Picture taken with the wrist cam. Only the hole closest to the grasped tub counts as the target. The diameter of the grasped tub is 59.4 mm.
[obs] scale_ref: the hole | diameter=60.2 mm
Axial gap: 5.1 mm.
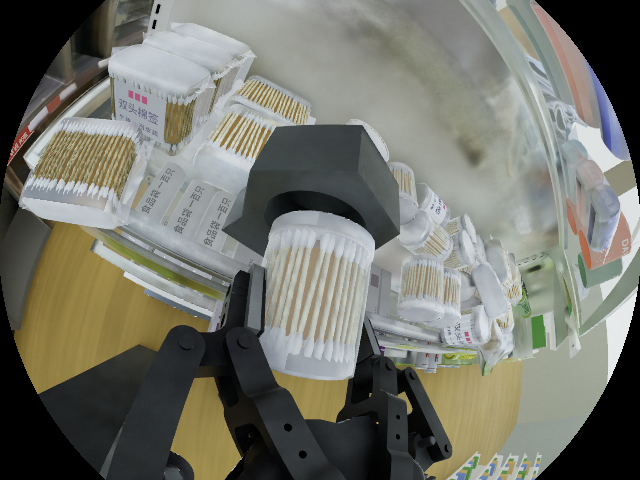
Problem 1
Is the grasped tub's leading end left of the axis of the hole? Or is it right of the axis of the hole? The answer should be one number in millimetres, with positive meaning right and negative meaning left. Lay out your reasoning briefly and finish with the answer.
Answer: Leading end at (322, 239), hole at (313, 227)
Gap along the axis ≈ 5.1 mm
Pushed straight in, it lands at (324, 231)
Its miss has a component of 11.2 px right
Scale that way ≈ 1.73 px/mm
Offset = 11.2 / 1.73 = 6.5 mm
Answer: 6.5
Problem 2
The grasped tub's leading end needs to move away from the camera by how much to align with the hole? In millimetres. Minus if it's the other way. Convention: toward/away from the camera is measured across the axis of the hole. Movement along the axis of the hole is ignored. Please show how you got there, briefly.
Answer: Leading end at (322, 239), hole at (313, 227)
Gap along the axis ≈ 5.1 mm
Pushed straight in, it lands at (324, 231)
Its miss has a component of 2.4 px farther from the camera
Scale that way ≈ 0.92 px/mm
Offset = 2.4 / 0.92 = 2.6 mm
Answer: -2.6
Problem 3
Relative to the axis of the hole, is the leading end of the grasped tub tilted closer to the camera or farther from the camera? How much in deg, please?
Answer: 5° closer
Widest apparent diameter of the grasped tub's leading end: 104 px
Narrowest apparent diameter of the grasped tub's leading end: 47 px
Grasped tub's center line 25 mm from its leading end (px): (313, 280)
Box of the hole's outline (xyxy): [263, 190, 366, 252]
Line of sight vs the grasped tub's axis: 65°
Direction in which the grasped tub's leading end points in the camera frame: [0.19, -0.88, 0.42]
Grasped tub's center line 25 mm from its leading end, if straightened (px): (314, 279)
